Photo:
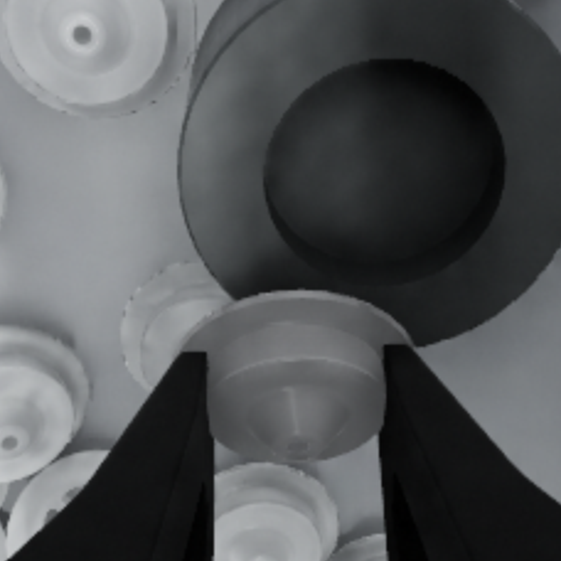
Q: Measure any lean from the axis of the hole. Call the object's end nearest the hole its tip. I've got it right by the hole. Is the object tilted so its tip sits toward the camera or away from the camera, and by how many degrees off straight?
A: Tip toward the camera, 21°
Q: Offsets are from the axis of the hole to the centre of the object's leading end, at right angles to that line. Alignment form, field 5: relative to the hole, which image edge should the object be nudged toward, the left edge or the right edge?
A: Right edge
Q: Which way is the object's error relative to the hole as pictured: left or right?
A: Left
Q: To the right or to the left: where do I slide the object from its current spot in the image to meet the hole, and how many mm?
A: To the right, 14.8 mm
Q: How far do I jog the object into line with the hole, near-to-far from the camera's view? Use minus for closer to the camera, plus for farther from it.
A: -15.5 mm
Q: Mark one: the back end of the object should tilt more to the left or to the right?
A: right
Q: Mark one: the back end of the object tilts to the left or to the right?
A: left
